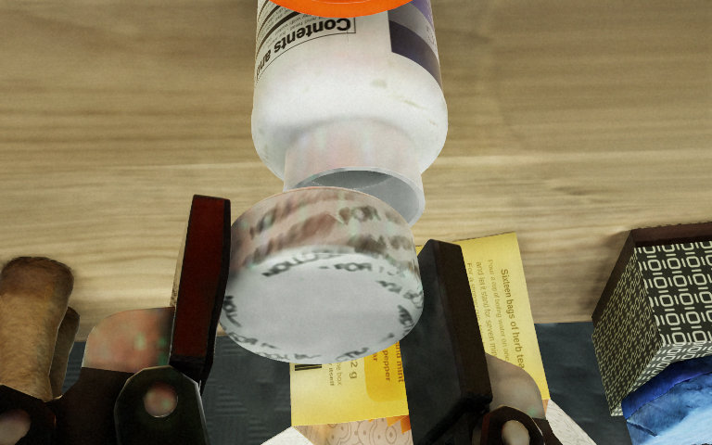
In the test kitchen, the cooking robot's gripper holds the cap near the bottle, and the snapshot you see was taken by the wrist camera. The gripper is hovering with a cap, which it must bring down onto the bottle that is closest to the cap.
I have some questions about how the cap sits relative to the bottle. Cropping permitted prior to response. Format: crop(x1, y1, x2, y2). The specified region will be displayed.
crop(150, 10, 510, 370)
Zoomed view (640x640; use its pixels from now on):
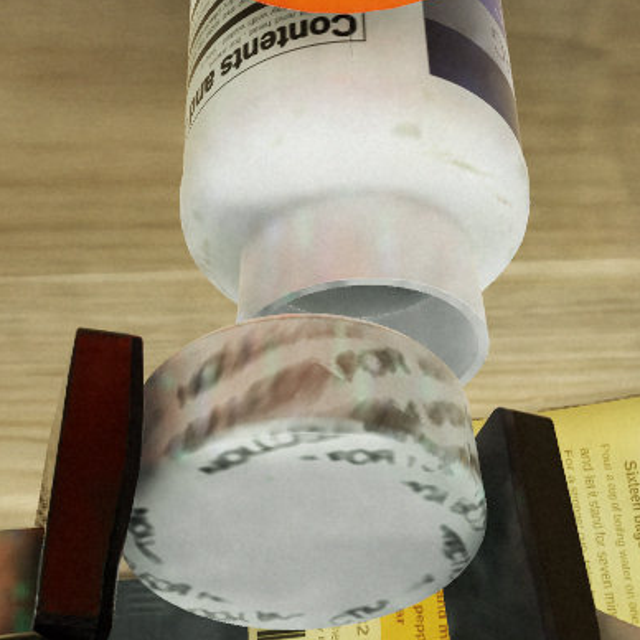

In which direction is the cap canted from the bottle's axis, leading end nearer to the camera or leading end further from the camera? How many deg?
9° further

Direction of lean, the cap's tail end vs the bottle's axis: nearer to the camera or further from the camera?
nearer

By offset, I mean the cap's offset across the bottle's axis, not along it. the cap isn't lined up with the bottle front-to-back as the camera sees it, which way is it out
forward, toward the camera
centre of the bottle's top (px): (362, 354)
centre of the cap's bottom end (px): (302, 421)
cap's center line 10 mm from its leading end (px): (304, 491)
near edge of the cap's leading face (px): (294, 304)
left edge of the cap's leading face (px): (135, 428)
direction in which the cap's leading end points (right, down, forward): [-0.06, -0.76, 0.65]
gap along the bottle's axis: 11 mm
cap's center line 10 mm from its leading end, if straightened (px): (304, 498)
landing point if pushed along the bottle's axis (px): (301, 345)
